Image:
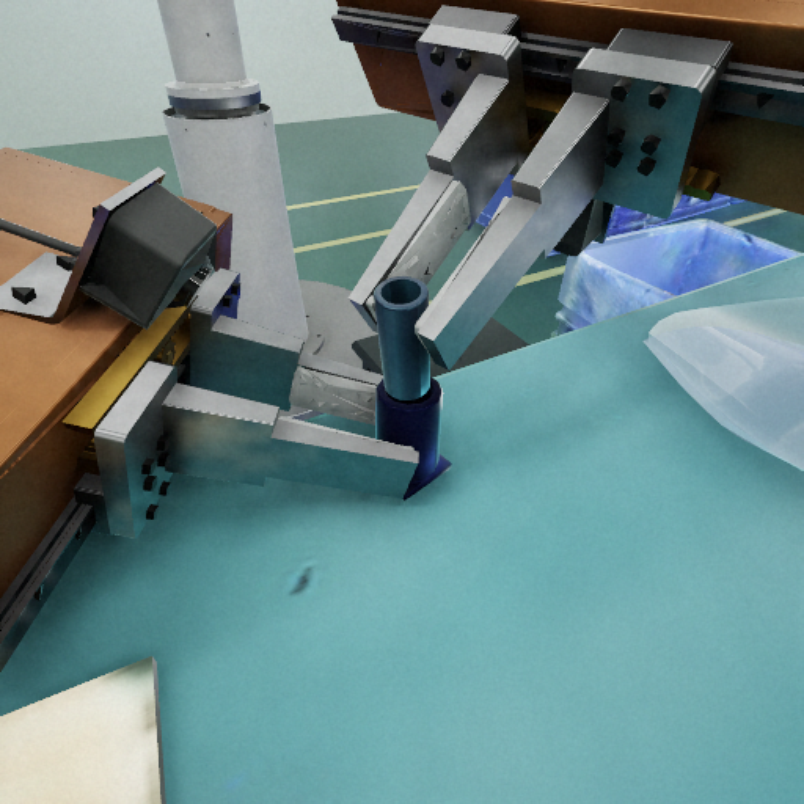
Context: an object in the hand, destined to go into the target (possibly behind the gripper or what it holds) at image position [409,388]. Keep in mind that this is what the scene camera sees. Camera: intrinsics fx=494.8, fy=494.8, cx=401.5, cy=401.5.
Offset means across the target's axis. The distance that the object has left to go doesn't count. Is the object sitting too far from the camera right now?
No
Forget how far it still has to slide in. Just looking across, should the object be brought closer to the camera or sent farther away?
farther away
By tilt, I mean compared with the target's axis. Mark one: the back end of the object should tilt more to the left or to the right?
right
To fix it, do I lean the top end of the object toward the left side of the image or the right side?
Right side
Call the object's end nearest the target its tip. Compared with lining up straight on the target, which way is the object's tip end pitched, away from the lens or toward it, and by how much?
Away from the lens, 10°
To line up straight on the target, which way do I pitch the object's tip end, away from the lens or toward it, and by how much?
Toward the lens, 10°
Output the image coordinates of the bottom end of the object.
(407, 384)
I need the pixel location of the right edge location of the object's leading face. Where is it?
(430, 383)
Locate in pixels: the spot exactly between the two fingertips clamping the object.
(401, 331)
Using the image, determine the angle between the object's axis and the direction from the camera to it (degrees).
42
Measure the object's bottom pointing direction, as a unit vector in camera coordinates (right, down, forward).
[0.06, 0.65, 0.76]
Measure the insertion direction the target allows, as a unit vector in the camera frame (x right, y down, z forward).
[-0.01, 0.77, 0.64]
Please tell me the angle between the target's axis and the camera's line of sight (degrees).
52
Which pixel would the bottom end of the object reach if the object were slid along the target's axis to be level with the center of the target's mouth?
(407, 396)
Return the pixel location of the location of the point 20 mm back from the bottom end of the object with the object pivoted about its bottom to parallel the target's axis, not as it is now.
(408, 320)
